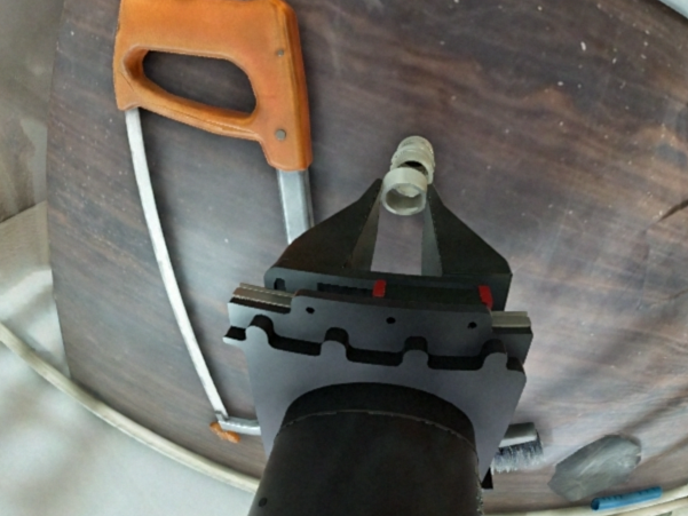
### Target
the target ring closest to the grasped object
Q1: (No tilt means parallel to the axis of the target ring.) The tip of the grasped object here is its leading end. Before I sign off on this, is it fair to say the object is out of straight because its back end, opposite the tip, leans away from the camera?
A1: Yes

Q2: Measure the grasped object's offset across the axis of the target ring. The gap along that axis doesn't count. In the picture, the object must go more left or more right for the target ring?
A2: More right
